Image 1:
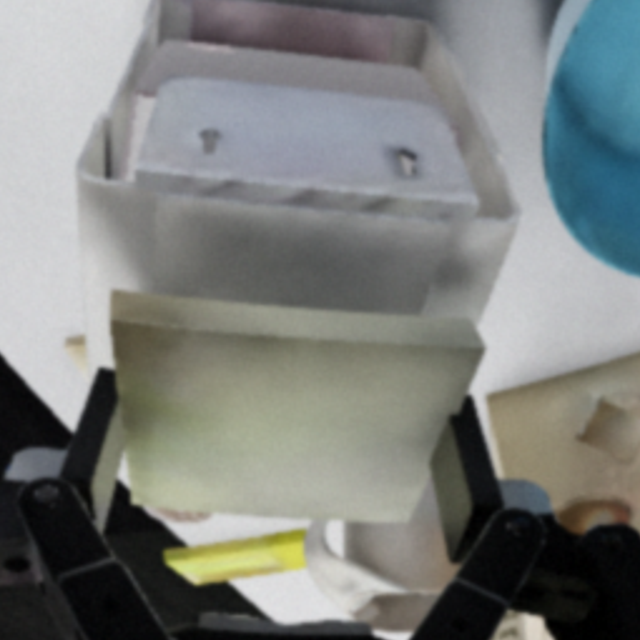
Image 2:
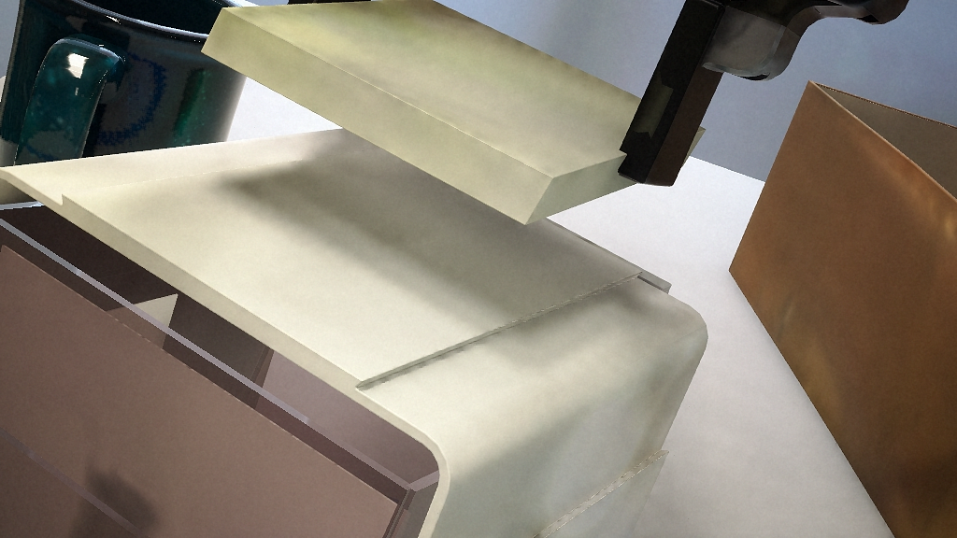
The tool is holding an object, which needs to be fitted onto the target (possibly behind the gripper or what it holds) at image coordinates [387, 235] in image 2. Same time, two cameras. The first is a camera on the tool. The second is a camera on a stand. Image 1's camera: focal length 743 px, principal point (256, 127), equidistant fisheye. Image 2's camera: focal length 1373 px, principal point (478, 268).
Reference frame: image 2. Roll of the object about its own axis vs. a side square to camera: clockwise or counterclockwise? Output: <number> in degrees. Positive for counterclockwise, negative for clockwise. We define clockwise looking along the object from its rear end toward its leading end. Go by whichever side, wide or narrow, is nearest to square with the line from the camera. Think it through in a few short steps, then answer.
Across its leading end, its midline runs from (313, 41) to (617, 192)
Square to the camera, that would run from (280, 53) to (632, 172)
So it's rolled about 26° clockwise
Answer: -26
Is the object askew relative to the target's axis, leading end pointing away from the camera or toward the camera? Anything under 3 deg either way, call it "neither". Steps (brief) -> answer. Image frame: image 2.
Leading end at (457, 113)
10 mm back along its center line: (472, 69)
If it were straight, that would be at (473, 69)
The difference has a component of 0.2 px toward the camera
At about 1.1 px/mm, that's 0.2 / 1.1 = 0.2 mm
Its rear end leans asin(0.2 / 10) = 1° that way, so its leading end points away from the camera
Answer: neither
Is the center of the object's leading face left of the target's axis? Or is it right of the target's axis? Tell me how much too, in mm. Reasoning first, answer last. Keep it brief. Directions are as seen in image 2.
Leading end at (457, 113), target at (387, 235)
Gap along the axis ≈ 26.5 mm
Pushed straight on, it lands at (419, 225)
Its miss has a component of 27.0 px right
Scale that way ≈ 4.72 px/mm
Offset = 27.0 / 4.72 = 5.7 mm
Answer: Right, 5.7 mm
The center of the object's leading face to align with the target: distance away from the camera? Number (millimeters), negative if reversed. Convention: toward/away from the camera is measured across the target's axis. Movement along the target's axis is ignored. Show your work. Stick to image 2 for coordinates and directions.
Image 2: leading end at (457, 113), target at (387, 235)
Image 1: leading end at (279, 414), target at (276, 367)
Let g be the gap along the axis, d the offset away from image 2's camera, and s the offset to the right in image 2
s ≈ 5.7 mm
In image 2 it looks 28.9 mm out along the axis: 0.94 g + 0.35 d = 28.9
In image 1 it looks 11.9 mm out along the axis: 0.77 g - 0.6 d - 0.24 s = 11.9
Solving: g = 26.4 mm, d = 11.7 mm
Answer: -11.7
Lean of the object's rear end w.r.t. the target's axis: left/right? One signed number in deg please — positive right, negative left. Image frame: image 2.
-1
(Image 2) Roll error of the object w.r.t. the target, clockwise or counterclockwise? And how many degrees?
Counterclockwise, 2 deg
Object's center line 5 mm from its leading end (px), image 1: (279, 430)
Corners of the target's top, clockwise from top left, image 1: (152, 195), (453, 224), (360, 477), (148, 460)
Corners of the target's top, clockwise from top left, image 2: (58, 190), (402, 140), (645, 270), (363, 382)
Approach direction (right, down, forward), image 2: [-0.32, 0.88, 0.36]
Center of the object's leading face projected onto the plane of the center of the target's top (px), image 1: (280, 337)
